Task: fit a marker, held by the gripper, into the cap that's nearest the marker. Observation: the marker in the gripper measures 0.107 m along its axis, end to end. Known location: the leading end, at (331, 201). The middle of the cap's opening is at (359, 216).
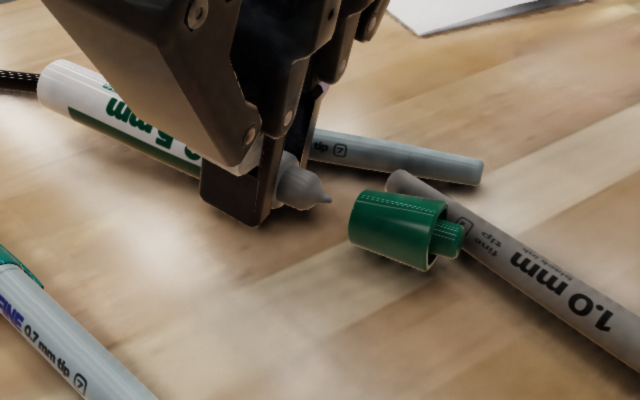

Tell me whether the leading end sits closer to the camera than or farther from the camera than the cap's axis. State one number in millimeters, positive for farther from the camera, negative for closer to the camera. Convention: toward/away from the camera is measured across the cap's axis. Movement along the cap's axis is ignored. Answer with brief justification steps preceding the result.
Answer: Leading end at (331, 201), cap at (359, 216)
Gap along the axis ≈ 11.8 mm
Pushed straight in, it lands at (369, 212)
Its miss has a component of 8.3 px farther from the camera
Scale that way ≈ 1.09 px/mm
Offset = 8.3 / 1.09 = 7.6 mm
So: 7.6

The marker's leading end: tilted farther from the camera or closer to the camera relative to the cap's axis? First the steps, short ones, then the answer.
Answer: Leading end at (331, 201)
50 mm back along its center line: (192, 141)
If it were straight, that would be at (191, 161)
The difference has a component of 5.5 px closer to the camera
At about 1.78 px/mm, that's 5.5 / 1.78 = 3.1 mm
Its back end leans asin(3.1 / 50) = 4° that way, so its leading end points farther from the camera
So: Farther

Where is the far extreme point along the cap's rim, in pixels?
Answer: (367, 218)

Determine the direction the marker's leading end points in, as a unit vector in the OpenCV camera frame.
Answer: [0.87, 0.38, -0.31]
